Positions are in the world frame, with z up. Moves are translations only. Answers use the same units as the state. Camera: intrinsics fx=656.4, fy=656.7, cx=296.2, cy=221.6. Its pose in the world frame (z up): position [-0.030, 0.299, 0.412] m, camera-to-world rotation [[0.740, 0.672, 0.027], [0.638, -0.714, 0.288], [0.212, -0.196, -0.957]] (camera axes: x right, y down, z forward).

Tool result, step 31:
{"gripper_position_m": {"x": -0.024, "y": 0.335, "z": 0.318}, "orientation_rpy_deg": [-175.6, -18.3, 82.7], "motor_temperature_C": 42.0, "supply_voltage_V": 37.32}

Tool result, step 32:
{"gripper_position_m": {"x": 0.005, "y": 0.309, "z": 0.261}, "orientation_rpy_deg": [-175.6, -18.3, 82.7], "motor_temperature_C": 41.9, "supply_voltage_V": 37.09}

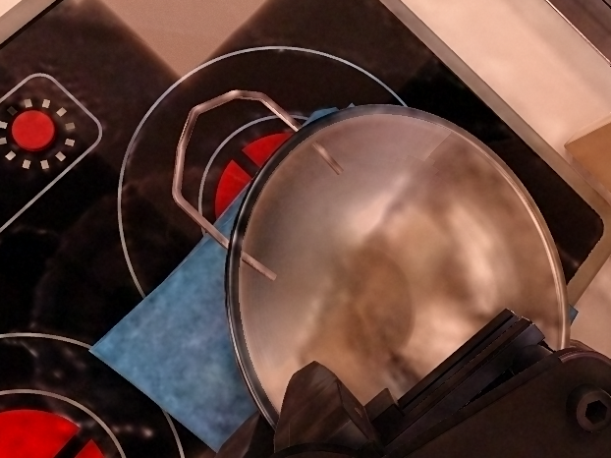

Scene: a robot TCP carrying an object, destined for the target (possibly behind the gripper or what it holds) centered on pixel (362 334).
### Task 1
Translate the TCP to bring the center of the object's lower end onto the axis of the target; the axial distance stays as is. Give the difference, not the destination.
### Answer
{"x": 0.007, "y": -0.004, "z": 0.000}
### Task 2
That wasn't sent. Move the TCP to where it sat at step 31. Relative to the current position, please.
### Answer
{"x": -0.029, "y": 0.026, "z": 0.057}
